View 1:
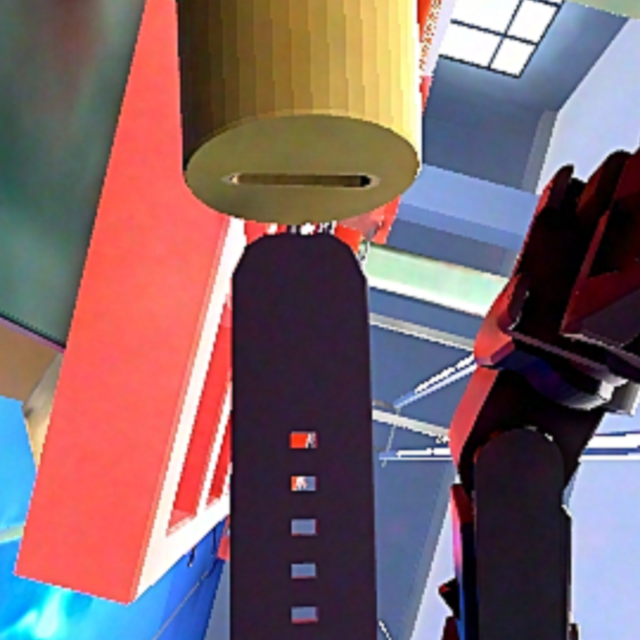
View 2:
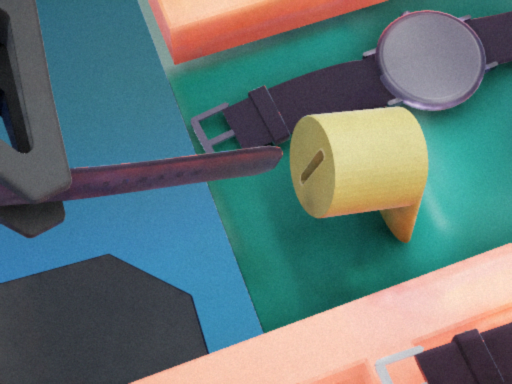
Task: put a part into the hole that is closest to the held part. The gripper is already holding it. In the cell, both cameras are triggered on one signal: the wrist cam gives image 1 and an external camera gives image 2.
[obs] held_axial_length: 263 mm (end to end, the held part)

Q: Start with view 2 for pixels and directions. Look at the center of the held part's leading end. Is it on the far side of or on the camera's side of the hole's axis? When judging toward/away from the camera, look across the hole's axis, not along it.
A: far side
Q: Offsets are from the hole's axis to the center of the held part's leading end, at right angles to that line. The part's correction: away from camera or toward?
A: Toward the camera.
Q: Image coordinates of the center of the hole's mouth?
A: (311, 167)
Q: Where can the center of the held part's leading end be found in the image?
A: (278, 159)
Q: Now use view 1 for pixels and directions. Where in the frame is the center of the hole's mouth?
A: (302, 179)
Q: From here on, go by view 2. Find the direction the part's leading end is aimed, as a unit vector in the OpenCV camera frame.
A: [0.93, -0.09, 0.37]
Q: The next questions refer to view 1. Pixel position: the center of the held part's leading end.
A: (298, 235)
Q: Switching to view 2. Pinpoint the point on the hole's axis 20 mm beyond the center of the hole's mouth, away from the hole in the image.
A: (259, 173)
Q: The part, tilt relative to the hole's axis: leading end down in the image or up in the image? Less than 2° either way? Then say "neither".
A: neither
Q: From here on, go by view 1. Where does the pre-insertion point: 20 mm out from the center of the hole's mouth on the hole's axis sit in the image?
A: (307, 308)
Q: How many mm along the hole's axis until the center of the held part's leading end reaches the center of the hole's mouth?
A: 10.7 mm
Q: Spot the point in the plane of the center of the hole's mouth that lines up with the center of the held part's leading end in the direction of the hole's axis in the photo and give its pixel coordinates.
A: (295, 162)
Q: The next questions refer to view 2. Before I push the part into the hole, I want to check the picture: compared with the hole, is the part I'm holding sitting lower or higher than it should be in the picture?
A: higher
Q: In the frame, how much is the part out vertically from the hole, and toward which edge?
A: 4.2 mm, toward the top edge
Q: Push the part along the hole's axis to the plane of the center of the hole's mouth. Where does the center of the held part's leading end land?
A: (305, 155)
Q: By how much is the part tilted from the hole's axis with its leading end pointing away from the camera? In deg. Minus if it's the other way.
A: -1
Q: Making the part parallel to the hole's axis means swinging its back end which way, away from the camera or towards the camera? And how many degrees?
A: towards, 1°
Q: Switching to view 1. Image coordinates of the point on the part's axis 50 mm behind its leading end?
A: (309, 575)
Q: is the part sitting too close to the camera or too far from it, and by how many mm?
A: too close to the camera, 5.6 mm
